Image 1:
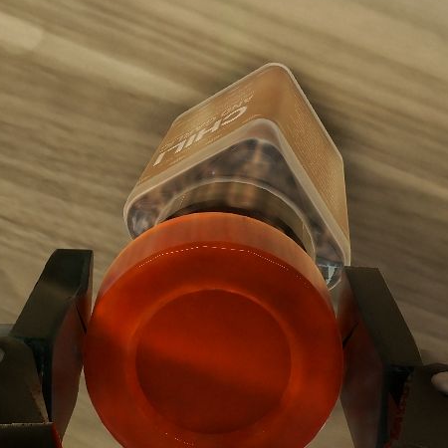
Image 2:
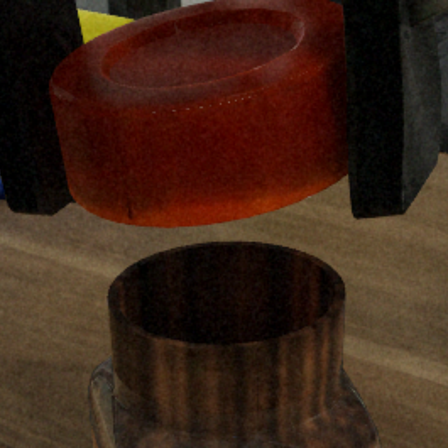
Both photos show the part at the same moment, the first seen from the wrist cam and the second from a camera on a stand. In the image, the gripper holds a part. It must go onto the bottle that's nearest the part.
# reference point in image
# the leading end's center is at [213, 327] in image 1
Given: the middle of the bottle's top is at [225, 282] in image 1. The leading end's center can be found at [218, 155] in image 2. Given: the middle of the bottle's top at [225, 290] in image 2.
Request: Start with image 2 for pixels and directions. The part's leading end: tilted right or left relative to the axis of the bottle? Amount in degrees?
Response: right, 7.3 degrees
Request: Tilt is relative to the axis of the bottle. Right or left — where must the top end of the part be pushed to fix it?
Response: It must be pushed to the right.
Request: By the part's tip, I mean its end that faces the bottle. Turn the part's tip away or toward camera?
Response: toward
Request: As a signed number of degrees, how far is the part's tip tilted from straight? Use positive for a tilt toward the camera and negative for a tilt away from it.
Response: -2.7°
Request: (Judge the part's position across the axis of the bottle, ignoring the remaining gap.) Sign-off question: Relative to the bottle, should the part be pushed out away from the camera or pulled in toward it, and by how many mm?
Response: Out away from the camera, 1.6 mm
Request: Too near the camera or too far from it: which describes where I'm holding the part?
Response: Too near the camera.
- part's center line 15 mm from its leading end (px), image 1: [212, 364]
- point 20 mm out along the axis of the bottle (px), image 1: [214, 328]
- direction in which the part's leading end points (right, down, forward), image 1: [0.04, -0.22, 0.97]
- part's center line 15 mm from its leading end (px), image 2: [202, 55]
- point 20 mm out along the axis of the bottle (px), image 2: [222, 169]
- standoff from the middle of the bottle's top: 22.8 mm
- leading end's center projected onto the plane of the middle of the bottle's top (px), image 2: [221, 295]
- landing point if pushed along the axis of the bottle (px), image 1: [225, 275]
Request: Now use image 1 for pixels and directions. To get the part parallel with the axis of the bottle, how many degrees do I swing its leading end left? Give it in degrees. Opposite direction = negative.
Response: -5.0
